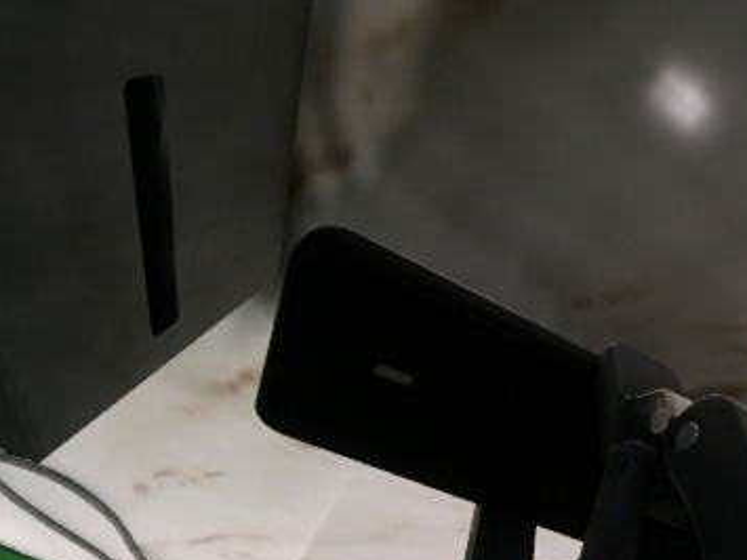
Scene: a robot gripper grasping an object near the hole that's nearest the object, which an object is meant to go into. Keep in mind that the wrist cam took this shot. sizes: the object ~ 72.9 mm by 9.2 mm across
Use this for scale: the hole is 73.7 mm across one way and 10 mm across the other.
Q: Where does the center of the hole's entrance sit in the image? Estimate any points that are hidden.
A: (157, 228)

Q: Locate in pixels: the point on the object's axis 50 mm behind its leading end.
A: (452, 405)

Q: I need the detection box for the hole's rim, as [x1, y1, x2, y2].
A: [122, 72, 178, 339]

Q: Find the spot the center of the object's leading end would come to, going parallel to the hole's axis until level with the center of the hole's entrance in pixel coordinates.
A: (135, 263)

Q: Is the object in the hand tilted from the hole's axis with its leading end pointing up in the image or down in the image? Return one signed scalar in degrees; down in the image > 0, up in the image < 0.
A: +3

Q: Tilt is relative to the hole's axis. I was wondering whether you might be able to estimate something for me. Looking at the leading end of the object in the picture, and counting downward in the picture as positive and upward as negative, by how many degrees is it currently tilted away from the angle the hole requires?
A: +3°

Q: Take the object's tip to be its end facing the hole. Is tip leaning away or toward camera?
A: toward

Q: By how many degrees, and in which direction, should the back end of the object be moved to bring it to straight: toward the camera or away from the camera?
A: 7°, toward the camera

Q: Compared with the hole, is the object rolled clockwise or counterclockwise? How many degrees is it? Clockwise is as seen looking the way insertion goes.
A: clockwise, 3°

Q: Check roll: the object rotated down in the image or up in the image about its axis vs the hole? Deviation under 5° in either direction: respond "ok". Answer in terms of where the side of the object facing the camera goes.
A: ok

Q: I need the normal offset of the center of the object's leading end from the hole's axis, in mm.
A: 10 mm

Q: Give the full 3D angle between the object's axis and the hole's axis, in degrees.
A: 7°
